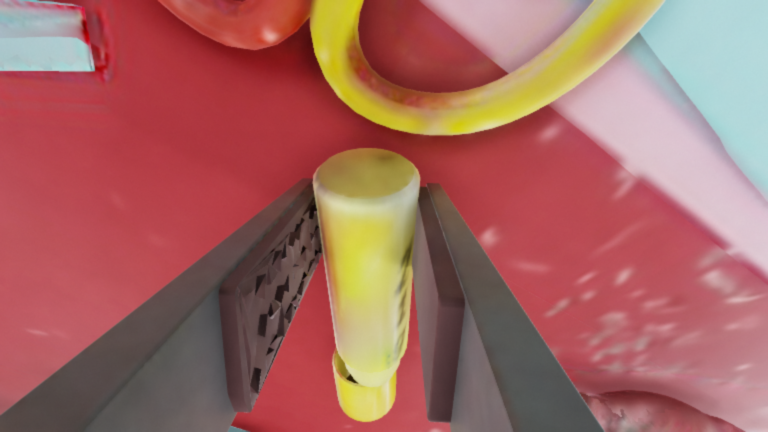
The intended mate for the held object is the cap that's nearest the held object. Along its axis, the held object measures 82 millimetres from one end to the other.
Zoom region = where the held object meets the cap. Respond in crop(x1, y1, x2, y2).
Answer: crop(200, 132, 500, 432)
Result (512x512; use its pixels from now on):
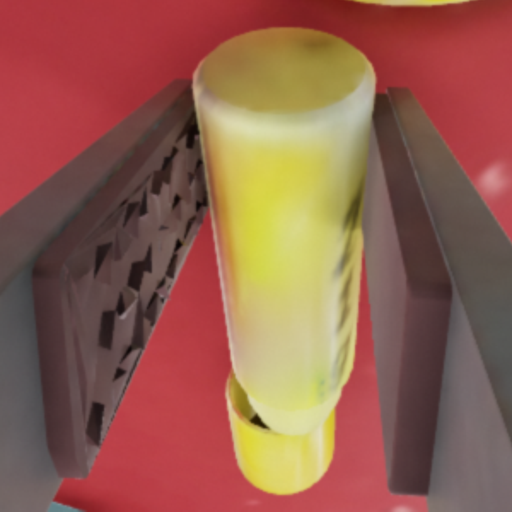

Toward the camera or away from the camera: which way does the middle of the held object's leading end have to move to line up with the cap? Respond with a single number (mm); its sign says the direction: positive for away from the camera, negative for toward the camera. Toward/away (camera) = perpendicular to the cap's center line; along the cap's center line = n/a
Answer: 4.0

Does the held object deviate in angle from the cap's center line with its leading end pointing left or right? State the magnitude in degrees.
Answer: 0 deg

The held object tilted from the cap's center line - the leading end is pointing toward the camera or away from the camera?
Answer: away

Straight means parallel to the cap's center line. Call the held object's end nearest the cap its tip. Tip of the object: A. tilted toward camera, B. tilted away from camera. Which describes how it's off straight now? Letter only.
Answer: B

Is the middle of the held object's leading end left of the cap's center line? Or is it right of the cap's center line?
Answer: right

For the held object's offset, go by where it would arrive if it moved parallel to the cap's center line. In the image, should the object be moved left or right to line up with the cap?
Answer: Left

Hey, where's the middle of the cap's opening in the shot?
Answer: (280, 384)

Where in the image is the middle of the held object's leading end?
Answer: (294, 395)

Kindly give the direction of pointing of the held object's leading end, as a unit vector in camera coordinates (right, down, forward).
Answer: [0.00, 0.78, 0.62]

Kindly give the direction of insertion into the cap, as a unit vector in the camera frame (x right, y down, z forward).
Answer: [0.01, 0.81, 0.58]

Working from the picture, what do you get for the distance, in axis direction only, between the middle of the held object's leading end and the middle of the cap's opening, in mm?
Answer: 1.7 mm

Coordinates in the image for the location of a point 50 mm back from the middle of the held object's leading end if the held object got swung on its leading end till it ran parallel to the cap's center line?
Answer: (286, 223)

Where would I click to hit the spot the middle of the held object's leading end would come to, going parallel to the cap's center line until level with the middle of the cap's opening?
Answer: (294, 400)
